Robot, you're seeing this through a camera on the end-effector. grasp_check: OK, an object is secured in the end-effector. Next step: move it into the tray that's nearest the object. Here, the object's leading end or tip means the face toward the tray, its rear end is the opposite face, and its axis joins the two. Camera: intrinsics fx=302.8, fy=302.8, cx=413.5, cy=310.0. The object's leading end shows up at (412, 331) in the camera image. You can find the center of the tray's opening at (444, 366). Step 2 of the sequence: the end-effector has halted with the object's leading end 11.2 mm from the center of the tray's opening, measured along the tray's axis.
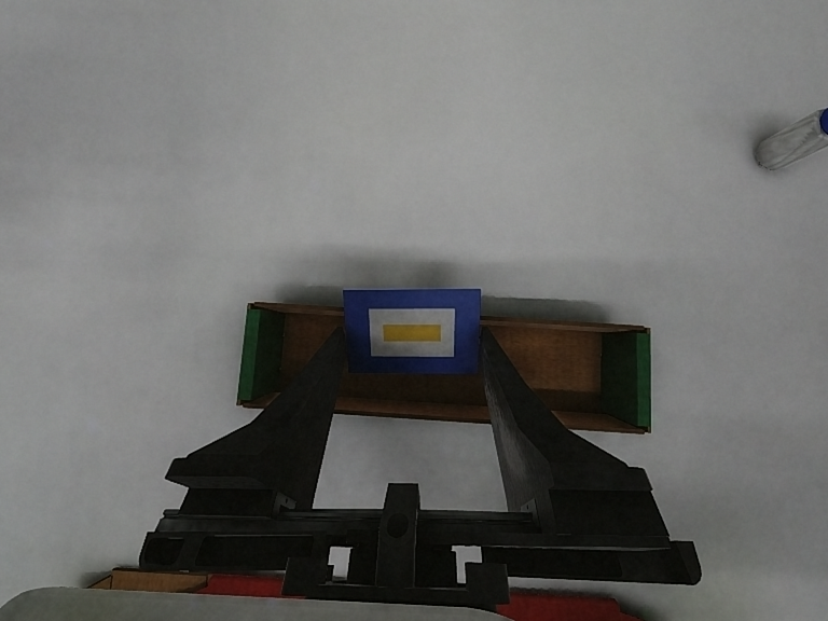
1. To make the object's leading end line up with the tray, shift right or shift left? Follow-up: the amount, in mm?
18.3 mm right
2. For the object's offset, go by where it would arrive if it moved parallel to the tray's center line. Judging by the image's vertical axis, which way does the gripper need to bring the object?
Down
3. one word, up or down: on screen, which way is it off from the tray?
up
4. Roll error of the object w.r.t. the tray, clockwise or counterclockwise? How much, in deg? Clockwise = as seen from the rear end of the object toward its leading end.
3.8 degrees counterclockwise
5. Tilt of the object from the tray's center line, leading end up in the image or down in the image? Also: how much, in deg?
18.8 degrees up
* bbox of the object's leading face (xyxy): [344, 288, 480, 371]
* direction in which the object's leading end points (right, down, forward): [0.04, -0.24, 0.97]
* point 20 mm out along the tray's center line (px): (448, 370)
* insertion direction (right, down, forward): [0.01, 0.09, 1.00]
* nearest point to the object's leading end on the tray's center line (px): (446, 368)
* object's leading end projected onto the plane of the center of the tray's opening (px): (412, 331)
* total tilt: 18.9 degrees
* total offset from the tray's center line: 26.7 mm
